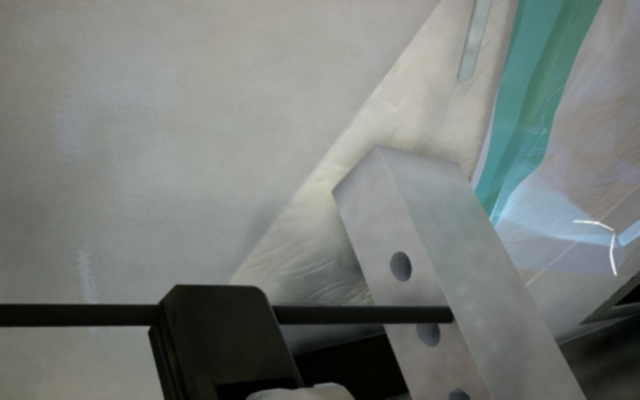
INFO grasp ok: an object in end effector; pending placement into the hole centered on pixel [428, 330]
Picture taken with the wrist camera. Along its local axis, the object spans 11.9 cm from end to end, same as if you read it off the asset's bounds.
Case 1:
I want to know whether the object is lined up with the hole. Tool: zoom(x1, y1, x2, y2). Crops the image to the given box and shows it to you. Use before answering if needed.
zoom(370, 240, 520, 390)
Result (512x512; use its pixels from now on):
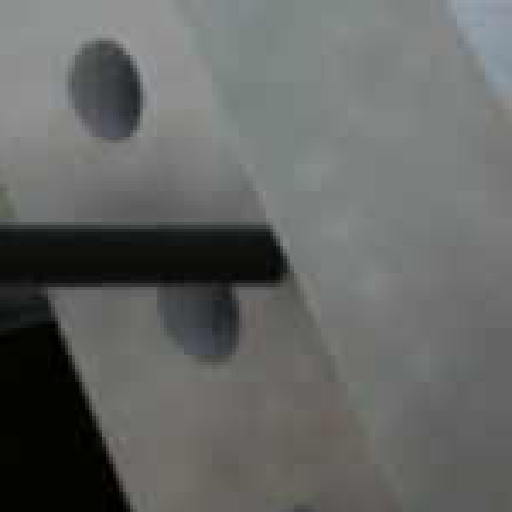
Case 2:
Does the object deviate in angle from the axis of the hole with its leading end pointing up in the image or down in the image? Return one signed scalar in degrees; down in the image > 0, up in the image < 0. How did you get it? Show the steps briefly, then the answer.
Leading end at (263, 255)
20 mm back along its center line: (87, 256)
If it were straight, that would be at (85, 257)
The difference has a component of 1.2 px up in the image
At about 14.03 px/mm, that's 1.2 / 14.03 = 0.1 mm
Its back end leans asin(0.1 / 20) = 0° that way
Answer: 0
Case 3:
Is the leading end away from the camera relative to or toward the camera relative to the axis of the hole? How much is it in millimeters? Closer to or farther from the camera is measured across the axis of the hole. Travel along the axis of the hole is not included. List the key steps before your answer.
Leading end at (263, 255), hole at (199, 309)
Gap along the axis ≈ 0.3 mm
Pushed straight in, it lands at (266, 255)
Its miss has a component of 70.2 px toward the camera
Scale that way ≈ 9.74 px/mm
Offset = 70.2 / 9.74 = 7.2 mm
Answer: Toward, 7.2 mm
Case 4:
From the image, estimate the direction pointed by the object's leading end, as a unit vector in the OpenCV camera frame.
[0.77, 0.12, 0.63]
